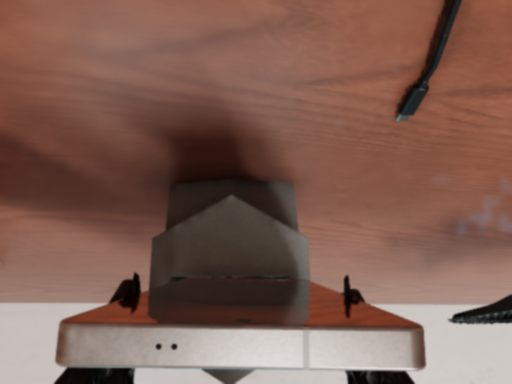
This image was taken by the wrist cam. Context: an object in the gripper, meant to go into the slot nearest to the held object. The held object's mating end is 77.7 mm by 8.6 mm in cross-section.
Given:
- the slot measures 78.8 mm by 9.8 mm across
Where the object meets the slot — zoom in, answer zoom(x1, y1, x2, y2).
zoom(130, 144, 370, 384)
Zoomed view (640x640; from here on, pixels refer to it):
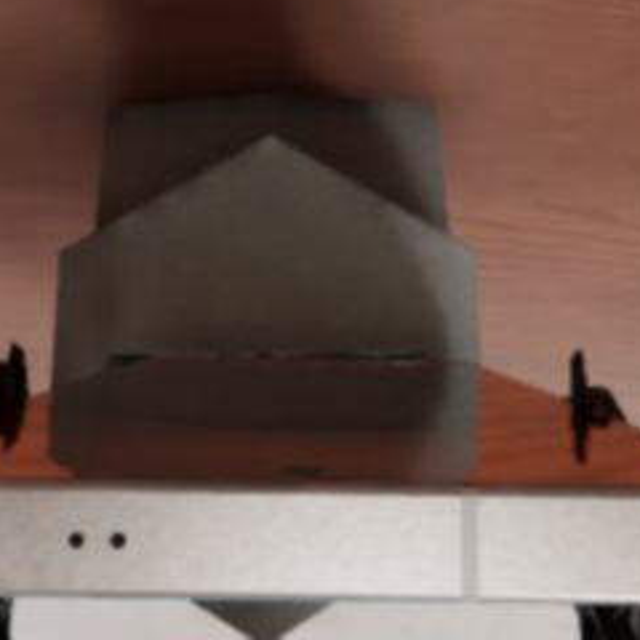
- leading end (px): [308, 375]
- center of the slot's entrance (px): [267, 373]
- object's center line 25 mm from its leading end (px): [308, 384]
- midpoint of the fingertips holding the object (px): [306, 400]
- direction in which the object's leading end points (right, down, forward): [-0.02, 0.18, 0.98]
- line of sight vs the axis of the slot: 2 degrees
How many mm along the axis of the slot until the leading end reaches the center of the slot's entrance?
Hard to tell from nearly end-on: probably 0 to 21 mm. A side view would settle it.
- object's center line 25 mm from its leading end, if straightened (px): [309, 374]
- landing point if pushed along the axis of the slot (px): [308, 375]
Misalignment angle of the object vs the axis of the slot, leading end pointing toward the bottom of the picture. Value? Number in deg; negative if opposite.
-5
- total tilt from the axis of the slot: 5 degrees
